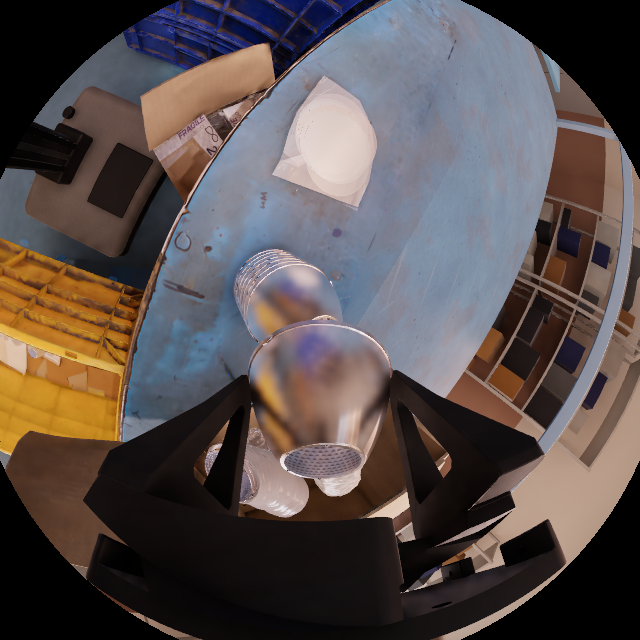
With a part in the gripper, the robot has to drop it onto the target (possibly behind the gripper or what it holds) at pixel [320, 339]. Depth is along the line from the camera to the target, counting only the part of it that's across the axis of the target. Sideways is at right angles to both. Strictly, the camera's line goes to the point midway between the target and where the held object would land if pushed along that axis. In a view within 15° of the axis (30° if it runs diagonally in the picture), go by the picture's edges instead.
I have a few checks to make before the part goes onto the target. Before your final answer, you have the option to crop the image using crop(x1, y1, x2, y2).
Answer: crop(180, 270, 410, 500)
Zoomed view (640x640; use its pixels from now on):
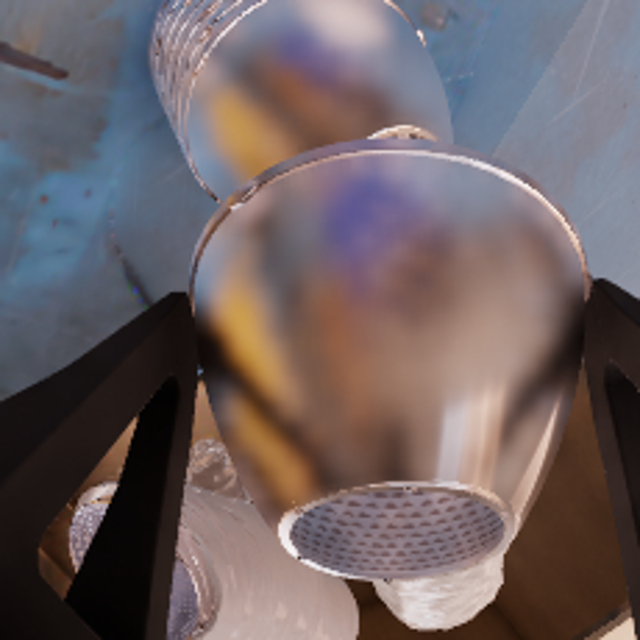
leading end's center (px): (389, 309)
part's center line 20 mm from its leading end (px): (392, 398)
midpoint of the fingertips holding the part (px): (389, 316)
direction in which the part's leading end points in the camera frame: [-0.02, -0.51, 0.86]
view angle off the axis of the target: 43 degrees
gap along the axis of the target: 28.4 mm
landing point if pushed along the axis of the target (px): (326, 224)
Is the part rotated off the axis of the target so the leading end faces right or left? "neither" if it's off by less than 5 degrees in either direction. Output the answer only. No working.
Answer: right
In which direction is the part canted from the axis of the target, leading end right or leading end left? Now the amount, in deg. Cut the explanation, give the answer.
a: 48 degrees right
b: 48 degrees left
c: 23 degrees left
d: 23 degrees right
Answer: d
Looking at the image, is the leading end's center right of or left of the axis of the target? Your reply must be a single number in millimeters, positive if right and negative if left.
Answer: -14.5
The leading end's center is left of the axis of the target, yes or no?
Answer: yes
